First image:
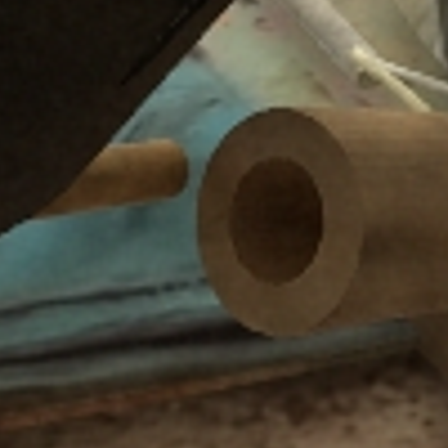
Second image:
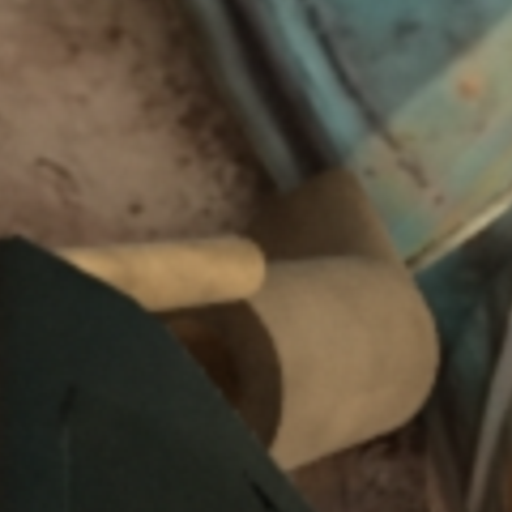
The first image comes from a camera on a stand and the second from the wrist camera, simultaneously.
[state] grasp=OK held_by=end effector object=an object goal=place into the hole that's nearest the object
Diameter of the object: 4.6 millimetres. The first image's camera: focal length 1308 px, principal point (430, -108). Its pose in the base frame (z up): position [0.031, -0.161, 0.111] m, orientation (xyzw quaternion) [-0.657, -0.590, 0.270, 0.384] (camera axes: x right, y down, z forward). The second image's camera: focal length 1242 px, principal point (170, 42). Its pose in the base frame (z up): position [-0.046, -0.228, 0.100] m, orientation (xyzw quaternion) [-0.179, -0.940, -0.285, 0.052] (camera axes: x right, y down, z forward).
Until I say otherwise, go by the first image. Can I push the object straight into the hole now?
Not yet. Swing the object's tail end 5° toward the top of the picture, pivoting on its leading end. Move the object 4 mm toward the bottom of the picture and 10 mm nearer to the camera. Then slide it straight in.
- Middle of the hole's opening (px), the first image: (275, 219)
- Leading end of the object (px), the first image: (168, 168)
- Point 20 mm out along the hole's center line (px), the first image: (66, 233)
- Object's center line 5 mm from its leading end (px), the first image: (122, 175)
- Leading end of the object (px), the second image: (239, 267)
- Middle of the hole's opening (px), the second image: (187, 382)
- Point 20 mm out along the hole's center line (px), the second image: (18, 421)
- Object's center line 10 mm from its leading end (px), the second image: (154, 276)
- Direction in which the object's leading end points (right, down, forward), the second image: [0.62, 0.08, 0.78]
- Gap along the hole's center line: 2 mm
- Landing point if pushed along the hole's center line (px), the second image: (250, 266)
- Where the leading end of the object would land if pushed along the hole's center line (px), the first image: (182, 168)
